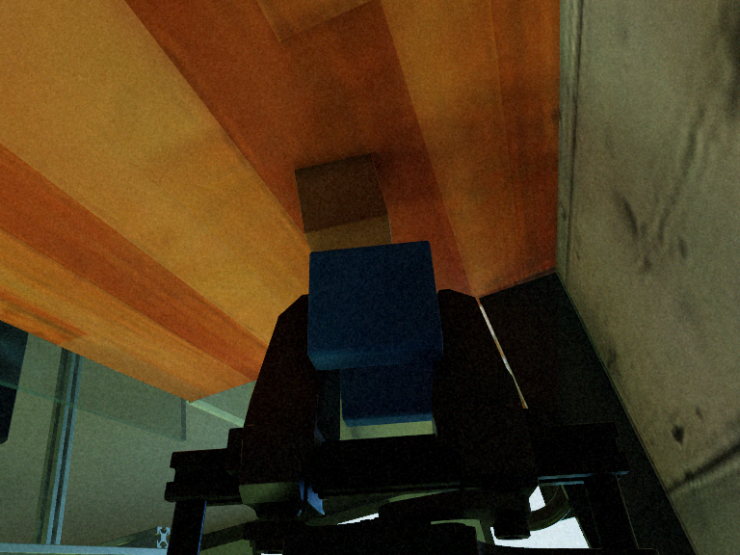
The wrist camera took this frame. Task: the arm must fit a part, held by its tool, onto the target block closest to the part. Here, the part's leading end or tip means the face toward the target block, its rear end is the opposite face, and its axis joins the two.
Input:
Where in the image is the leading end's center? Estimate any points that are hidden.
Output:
x=379, y=302

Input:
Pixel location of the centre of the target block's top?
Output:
x=352, y=249

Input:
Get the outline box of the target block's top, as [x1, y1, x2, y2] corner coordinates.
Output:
[302, 213, 395, 281]

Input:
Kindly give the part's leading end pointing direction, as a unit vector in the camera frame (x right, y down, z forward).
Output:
[-0.05, -0.85, 0.53]

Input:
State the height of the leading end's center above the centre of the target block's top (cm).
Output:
3.1 cm

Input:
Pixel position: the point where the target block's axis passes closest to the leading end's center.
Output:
x=370, y=327

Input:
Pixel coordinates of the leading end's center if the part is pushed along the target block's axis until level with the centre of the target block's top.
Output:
x=359, y=222

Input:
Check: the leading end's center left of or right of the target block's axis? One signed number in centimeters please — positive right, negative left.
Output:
0.5

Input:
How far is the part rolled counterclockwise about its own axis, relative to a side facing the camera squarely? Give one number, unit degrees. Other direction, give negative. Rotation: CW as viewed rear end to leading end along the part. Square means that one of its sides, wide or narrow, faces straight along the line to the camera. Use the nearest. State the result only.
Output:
3

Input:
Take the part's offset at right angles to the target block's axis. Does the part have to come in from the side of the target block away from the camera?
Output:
No

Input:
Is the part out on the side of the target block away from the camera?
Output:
No
